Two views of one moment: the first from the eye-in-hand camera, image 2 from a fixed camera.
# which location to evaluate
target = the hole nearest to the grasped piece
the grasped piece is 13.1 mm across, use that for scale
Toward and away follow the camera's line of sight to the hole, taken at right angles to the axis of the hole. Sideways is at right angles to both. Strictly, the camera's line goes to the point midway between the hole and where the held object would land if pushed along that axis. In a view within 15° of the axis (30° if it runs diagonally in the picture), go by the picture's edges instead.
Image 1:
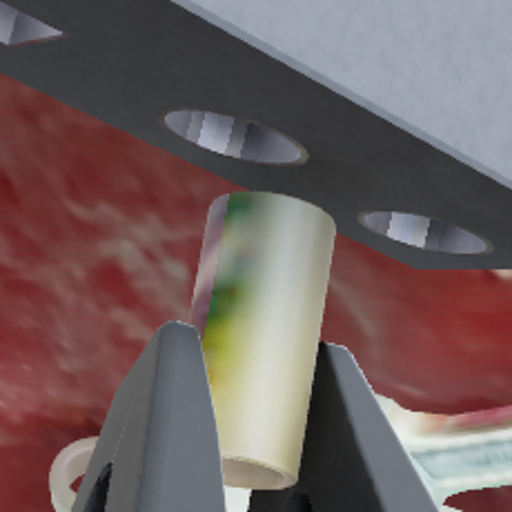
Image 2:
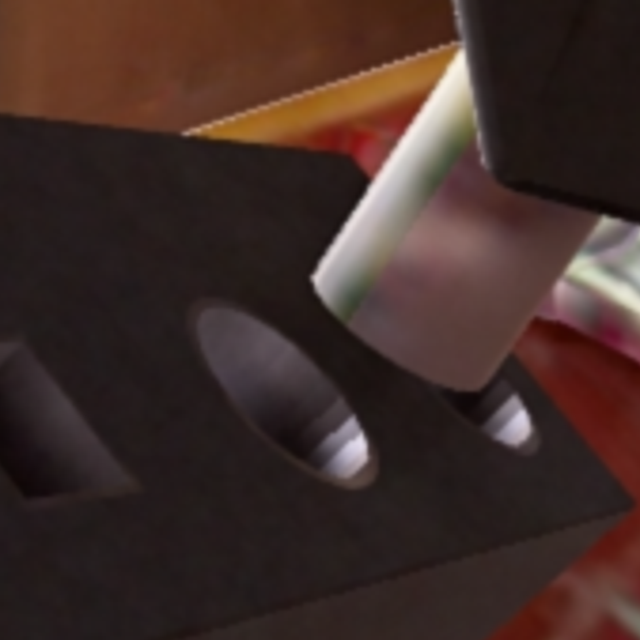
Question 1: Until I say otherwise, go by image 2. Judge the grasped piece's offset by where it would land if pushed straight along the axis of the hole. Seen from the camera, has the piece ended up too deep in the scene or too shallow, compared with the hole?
Too deep

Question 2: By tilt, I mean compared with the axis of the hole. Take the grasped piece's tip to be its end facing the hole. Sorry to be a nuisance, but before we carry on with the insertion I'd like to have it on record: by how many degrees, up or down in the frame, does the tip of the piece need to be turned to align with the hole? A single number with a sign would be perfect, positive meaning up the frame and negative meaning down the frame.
+11°
